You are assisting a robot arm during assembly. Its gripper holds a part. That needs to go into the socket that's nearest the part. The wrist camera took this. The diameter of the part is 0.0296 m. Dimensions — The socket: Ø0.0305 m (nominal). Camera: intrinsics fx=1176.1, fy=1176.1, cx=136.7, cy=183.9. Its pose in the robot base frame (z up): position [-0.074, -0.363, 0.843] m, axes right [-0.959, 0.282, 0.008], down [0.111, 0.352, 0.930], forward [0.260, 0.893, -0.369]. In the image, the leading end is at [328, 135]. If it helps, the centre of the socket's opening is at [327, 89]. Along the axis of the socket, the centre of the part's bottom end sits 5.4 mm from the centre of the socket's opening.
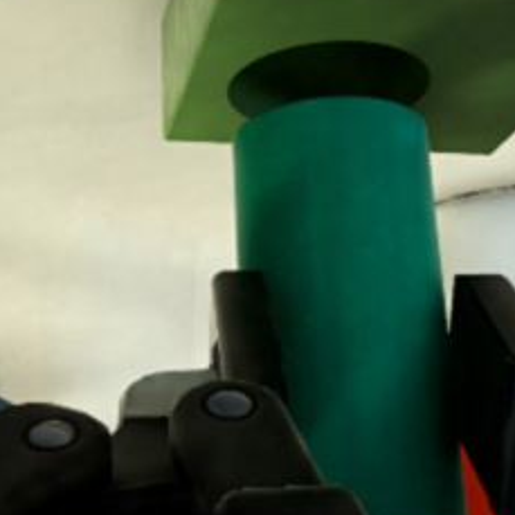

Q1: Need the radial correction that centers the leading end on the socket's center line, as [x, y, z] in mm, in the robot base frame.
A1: [-1.0, -5.0, 0.0]
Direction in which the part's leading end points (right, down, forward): [-0.01, -0.93, 0.36]
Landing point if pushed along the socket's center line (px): [325, 103]
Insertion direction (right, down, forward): [-0.01, -0.93, 0.37]
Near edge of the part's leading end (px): [325, 94]
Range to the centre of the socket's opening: 18.2 cm
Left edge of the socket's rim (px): [227, 97]
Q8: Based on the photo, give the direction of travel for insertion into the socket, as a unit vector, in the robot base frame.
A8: [0.00, 0.00, -1.00]
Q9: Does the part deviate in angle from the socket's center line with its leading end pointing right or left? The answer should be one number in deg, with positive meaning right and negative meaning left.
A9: 0
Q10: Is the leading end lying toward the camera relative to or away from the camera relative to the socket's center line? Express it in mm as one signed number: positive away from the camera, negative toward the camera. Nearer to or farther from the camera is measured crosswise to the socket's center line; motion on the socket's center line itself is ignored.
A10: 5
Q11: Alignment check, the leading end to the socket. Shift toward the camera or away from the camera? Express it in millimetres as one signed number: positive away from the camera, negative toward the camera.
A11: -5
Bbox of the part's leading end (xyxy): [231, 94, 426, 170]
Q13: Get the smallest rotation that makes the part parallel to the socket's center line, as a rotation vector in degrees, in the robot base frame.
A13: [1, 0, 0]
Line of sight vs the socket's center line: 64°
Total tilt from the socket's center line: 1°
